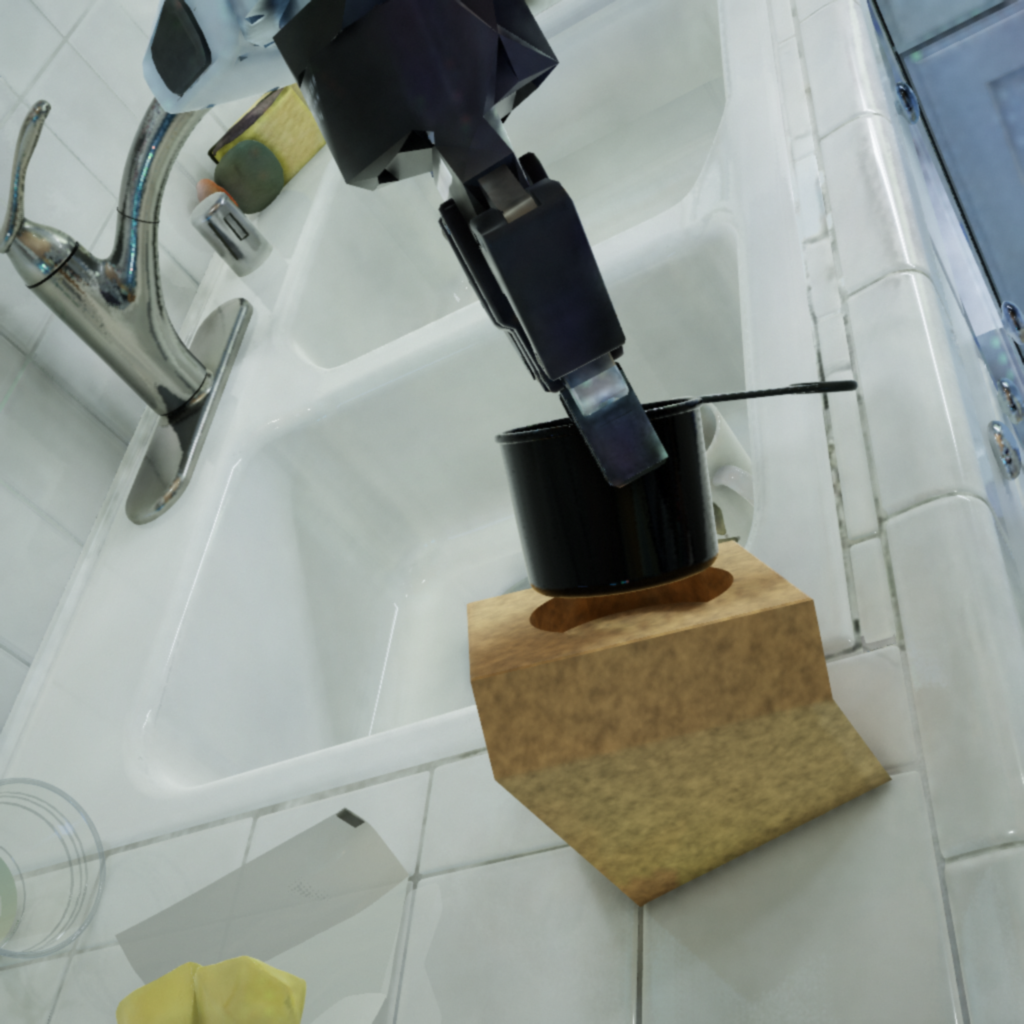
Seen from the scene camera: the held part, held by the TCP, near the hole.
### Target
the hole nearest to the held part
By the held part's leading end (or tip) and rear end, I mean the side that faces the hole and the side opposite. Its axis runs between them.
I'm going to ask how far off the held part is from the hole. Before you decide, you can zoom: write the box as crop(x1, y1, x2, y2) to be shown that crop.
crop(420, 380, 790, 750)
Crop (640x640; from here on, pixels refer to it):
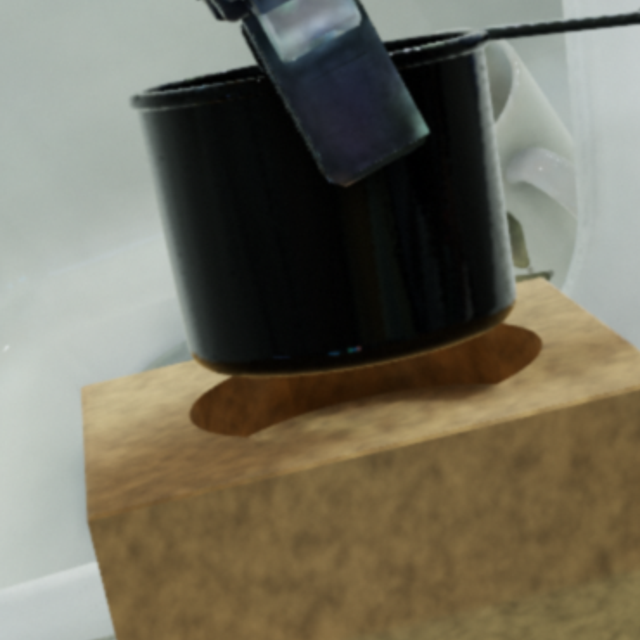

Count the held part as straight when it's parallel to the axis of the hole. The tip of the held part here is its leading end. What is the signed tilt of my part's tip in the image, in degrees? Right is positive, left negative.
-2.4°

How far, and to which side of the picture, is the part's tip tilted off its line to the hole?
2.4° to the left

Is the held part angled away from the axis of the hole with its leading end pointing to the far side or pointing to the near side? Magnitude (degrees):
near side, 3.2 degrees

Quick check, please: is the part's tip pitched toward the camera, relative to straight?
Yes
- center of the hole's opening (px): (363, 376)
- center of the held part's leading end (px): (355, 341)
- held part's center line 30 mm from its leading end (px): (330, 204)
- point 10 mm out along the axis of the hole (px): (353, 331)
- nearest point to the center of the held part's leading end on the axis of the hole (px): (355, 340)
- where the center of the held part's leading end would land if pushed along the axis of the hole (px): (362, 377)
